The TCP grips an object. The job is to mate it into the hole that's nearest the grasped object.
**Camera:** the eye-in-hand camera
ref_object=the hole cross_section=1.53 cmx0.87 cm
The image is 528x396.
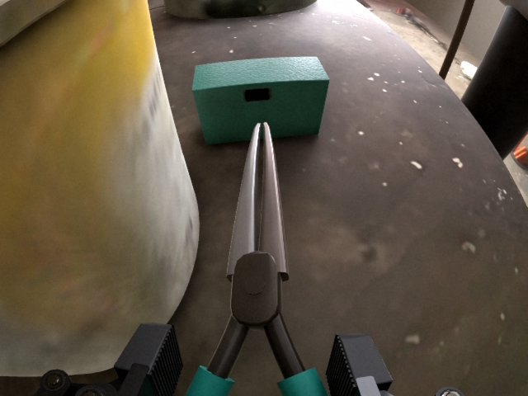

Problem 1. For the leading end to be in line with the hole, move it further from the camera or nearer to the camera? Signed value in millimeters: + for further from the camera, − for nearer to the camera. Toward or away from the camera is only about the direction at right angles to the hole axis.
3
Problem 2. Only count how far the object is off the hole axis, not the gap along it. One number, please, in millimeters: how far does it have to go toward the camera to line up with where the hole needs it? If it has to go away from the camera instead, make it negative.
-3 mm
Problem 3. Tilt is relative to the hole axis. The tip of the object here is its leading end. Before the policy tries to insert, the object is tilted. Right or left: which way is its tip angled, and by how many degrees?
Right, 6 degrees
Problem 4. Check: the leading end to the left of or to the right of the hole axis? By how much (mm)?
0 mm
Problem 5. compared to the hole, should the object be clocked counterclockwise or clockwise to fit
clockwise
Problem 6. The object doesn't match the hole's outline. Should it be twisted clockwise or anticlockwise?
clockwise
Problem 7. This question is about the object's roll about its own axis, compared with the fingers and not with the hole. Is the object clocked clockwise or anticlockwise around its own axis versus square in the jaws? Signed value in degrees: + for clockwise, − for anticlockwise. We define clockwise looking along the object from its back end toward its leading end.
-11
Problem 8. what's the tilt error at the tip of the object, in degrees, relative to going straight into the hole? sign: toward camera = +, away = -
-10°
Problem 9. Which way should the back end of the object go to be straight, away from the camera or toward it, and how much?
Away from the camera, 10 degrees.
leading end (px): [262, 124]
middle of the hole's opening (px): [257, 94]
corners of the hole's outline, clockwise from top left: [244, 90], [270, 88], [270, 99], [245, 101]
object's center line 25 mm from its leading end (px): [261, 155]
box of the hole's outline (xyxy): [244, 88, 270, 101]
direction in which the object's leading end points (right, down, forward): [0.01, -0.77, 0.64]
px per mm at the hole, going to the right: 1.7
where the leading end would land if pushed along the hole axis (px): [256, 91]
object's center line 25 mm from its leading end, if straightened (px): [268, 161]
